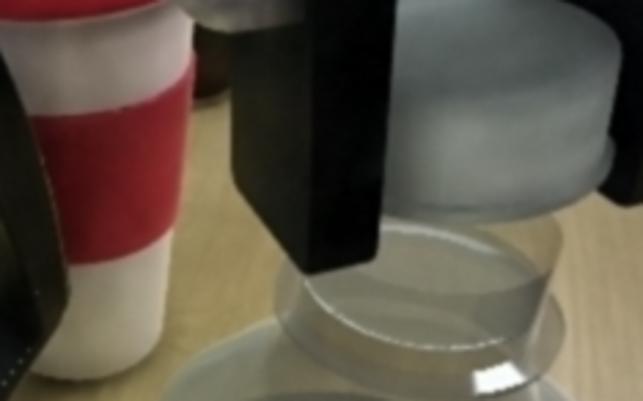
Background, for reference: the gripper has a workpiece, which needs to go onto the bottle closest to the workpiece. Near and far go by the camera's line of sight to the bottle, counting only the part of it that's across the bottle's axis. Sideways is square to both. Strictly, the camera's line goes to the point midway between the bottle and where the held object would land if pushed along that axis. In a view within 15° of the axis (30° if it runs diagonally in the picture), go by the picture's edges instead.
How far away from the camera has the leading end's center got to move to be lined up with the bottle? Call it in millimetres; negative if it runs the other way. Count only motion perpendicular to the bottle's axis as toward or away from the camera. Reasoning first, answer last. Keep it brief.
Leading end at (445, 147), bottle at (418, 274)
Gap along the axis ≈ 15.1 mm
Pushed straight on, it lands at (420, 263)
Its miss has a component of 11.5 px further from the camera
Scale that way ≈ 5.17 px/mm
Offset = 11.5 / 5.17 = 2.2 mm
Answer: -2.2
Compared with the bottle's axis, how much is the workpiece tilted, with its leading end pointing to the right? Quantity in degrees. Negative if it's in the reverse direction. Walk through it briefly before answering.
Leading end at (445, 147)
10 mm back along its center line: (456, 58)
If it were straight, that would be at (464, 58)
The difference has a component of 8.6 px to the left
At about 11.25 px/mm, that's 8.6 / 11.25 = 0.8 mm
Its top leans asin(0.8 / 10) = 5° that way, so its leading end points to the right
Answer: 5
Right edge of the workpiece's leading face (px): (612, 159)
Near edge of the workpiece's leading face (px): (428, 225)
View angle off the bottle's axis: 54°
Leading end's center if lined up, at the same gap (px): (444, 157)
